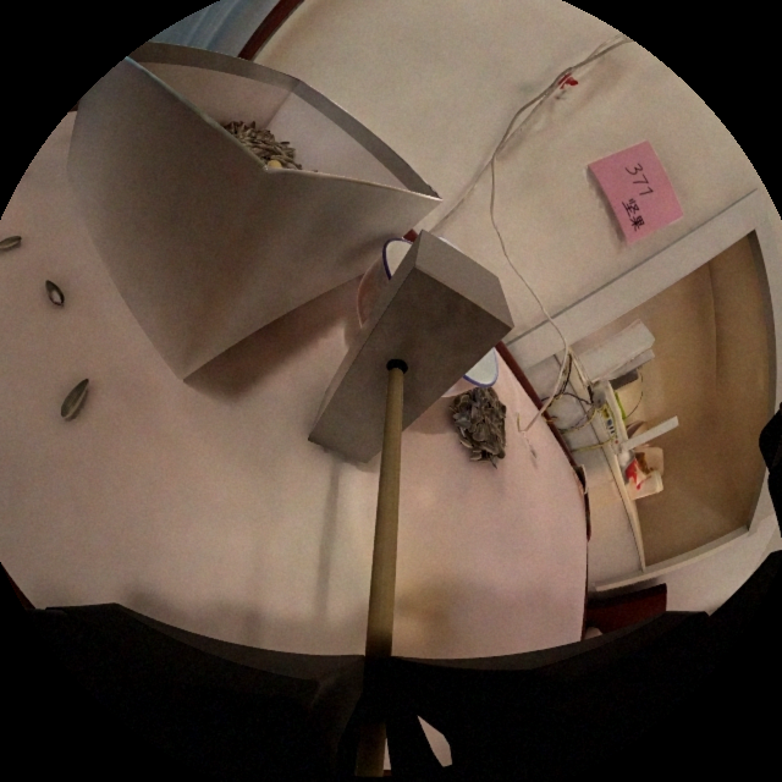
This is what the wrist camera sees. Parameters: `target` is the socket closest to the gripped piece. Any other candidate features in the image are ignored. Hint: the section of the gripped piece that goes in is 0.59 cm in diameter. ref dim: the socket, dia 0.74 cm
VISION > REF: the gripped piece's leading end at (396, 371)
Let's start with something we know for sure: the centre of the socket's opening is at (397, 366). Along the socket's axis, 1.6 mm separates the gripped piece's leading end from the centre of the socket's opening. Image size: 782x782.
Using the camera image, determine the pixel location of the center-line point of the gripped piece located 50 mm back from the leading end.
(388, 504)
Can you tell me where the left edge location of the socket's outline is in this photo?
(387, 365)
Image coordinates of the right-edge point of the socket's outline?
(406, 368)
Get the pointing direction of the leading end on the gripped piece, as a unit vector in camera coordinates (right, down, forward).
[0.06, -0.81, 0.58]
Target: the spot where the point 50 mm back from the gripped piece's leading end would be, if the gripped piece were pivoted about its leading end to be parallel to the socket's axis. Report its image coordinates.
(371, 497)
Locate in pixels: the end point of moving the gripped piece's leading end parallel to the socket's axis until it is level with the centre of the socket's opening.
(396, 368)
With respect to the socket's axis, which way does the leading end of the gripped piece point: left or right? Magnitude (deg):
left, 6 deg
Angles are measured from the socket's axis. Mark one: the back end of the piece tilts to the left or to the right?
right
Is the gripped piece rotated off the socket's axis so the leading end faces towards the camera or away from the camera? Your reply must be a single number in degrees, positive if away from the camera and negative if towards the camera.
-6
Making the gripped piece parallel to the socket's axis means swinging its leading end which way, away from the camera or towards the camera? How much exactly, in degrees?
away, 6 deg
